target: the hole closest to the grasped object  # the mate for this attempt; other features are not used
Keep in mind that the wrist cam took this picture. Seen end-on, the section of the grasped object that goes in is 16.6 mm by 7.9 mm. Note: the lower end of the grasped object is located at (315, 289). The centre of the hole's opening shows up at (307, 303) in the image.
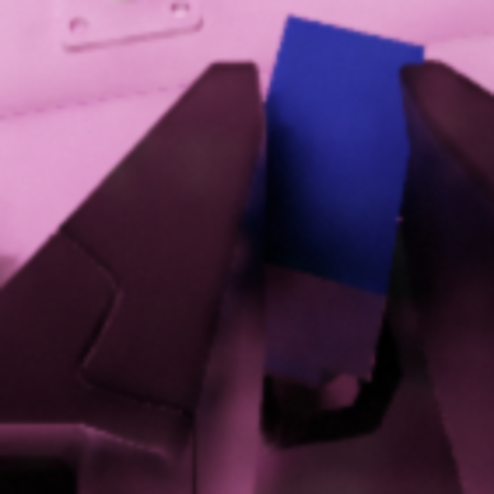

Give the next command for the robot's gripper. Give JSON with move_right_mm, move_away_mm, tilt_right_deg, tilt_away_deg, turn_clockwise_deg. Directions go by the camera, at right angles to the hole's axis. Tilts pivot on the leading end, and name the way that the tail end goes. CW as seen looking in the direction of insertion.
{"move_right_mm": -0.5, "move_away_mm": -0.5, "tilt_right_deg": 1, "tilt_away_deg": 0, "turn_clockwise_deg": -27}
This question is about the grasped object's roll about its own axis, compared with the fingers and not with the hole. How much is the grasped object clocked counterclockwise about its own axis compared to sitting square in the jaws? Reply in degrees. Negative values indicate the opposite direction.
-16
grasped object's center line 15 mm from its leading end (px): (324, 212)
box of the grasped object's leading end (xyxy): [256, 195, 367, 386]
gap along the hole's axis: 2.2 mm
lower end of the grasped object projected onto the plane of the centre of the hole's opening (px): (314, 299)
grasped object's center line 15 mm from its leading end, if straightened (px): (327, 214)
